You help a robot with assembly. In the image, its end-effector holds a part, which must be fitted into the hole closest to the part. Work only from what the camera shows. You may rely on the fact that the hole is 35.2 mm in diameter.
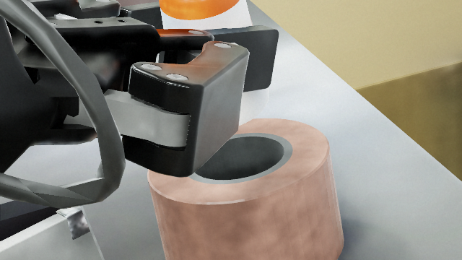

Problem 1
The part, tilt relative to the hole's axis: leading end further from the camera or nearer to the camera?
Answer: further

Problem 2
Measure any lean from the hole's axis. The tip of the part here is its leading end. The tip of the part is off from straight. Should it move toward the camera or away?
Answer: toward

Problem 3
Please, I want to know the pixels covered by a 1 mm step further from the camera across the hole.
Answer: 1.2

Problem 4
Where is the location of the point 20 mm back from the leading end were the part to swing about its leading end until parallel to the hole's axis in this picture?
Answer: (213, 53)

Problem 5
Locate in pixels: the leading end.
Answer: (223, 103)

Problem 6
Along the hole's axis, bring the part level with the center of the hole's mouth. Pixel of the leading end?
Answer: (234, 159)

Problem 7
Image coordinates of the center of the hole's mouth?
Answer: (237, 157)

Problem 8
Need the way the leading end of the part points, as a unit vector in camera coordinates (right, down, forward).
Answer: [0.16, 0.78, 0.60]
